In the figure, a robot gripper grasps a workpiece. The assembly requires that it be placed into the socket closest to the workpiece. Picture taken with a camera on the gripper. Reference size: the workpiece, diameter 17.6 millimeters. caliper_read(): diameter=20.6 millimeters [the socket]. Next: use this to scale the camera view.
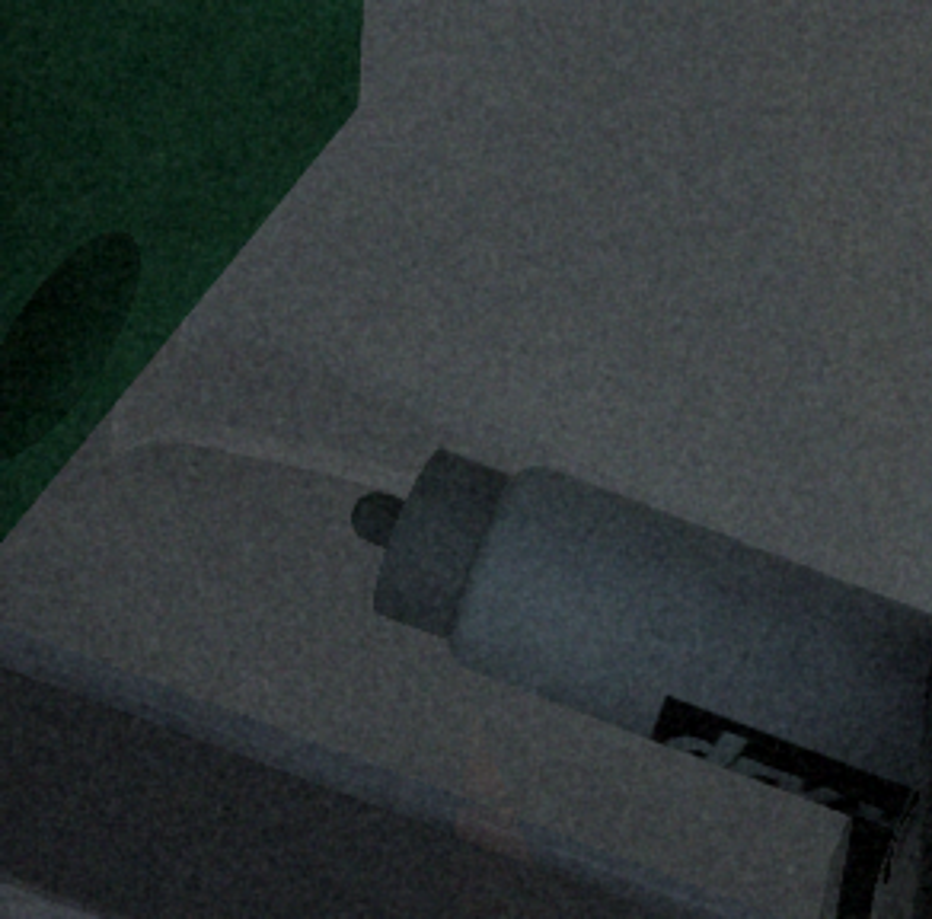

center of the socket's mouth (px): (61, 345)
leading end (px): (352, 508)
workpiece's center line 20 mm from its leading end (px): (584, 597)
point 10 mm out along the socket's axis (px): (172, 407)
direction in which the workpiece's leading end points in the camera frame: [-0.93, -0.36, -0.01]
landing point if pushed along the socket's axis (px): (74, 353)
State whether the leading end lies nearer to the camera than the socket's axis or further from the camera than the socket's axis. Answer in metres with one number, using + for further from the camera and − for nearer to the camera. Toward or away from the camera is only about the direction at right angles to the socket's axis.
+0.0033
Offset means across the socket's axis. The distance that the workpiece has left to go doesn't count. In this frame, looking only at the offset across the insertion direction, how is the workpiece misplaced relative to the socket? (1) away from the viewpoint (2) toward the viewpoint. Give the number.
1
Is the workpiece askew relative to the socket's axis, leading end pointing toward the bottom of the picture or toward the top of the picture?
down
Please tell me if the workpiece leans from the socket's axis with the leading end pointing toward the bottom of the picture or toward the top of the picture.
down
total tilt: 8 degrees
